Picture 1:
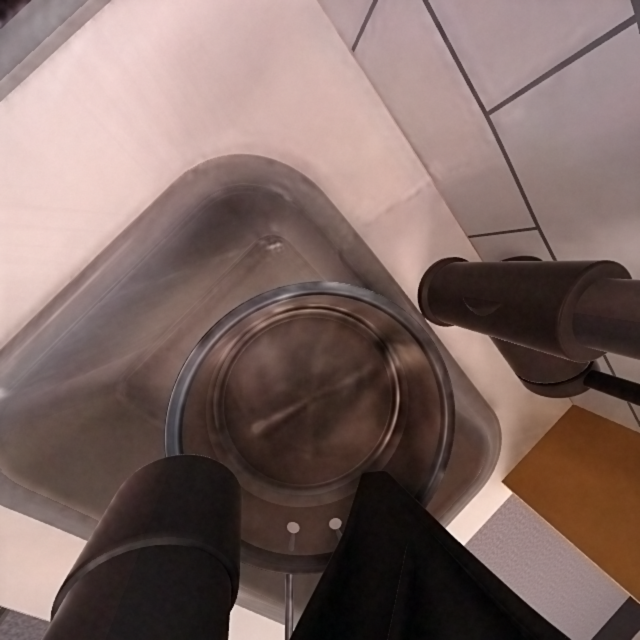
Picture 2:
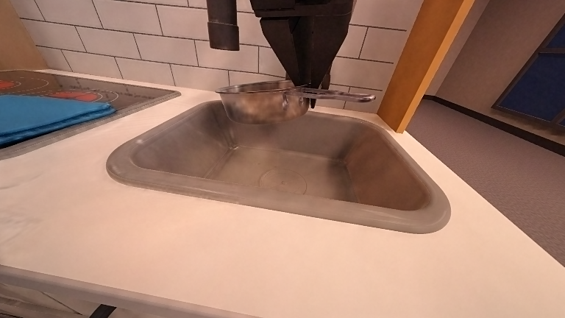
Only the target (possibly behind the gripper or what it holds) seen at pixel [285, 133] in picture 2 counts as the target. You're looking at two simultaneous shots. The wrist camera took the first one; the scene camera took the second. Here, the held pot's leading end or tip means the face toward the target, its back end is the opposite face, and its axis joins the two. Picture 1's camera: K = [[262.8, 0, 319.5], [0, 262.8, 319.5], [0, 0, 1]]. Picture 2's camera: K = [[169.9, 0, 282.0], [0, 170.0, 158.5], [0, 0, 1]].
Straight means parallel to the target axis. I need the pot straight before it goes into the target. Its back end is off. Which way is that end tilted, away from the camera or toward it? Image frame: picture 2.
Away from the camera.
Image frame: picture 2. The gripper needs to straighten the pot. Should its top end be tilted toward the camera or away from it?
toward
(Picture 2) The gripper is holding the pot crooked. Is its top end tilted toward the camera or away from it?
away
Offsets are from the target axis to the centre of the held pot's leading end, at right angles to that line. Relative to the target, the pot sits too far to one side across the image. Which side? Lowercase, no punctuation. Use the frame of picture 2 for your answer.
left
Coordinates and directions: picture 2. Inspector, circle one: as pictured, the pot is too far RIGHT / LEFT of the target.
Left
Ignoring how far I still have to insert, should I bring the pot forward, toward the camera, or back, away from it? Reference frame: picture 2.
I should bring it forward.
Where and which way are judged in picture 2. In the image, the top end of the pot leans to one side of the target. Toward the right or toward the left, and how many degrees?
Toward the left, 10°
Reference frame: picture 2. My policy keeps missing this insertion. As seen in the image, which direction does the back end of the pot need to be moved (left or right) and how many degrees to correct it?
Right, 10 degrees
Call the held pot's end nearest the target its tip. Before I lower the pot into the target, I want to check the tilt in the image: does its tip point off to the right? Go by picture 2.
Yes
